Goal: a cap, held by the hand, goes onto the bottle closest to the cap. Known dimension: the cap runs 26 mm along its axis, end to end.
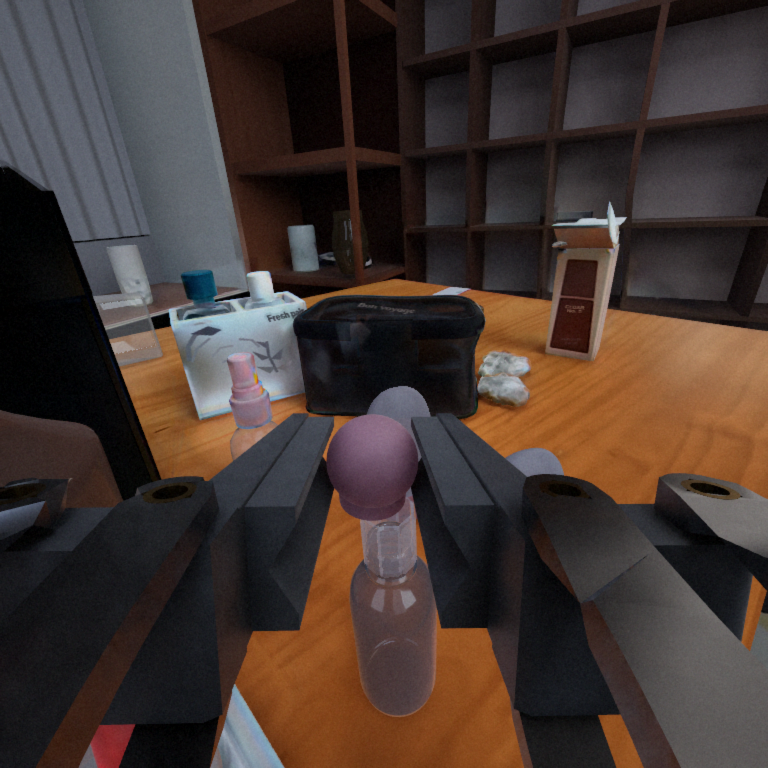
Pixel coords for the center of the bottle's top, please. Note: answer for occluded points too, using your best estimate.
[387, 508]
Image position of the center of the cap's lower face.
[372, 497]
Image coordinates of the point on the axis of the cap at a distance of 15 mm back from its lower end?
[372, 454]
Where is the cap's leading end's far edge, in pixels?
[371, 476]
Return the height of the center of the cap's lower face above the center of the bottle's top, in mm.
11
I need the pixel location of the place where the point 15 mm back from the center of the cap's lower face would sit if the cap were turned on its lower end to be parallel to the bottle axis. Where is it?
[368, 454]
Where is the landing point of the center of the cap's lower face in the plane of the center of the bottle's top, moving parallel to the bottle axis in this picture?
[374, 526]
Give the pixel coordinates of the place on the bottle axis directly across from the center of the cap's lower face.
[385, 480]
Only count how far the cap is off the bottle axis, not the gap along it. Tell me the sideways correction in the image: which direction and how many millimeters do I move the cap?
Right, 4 mm
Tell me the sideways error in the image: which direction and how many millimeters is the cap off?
Left, 4 mm
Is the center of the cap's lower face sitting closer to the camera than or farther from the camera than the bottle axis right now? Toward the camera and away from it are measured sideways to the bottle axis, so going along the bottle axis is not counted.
closer
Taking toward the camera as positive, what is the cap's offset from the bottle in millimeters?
7 mm
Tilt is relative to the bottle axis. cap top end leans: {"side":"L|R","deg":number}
{"side":"R","deg":4}
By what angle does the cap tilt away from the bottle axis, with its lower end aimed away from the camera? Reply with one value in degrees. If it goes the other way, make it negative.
0
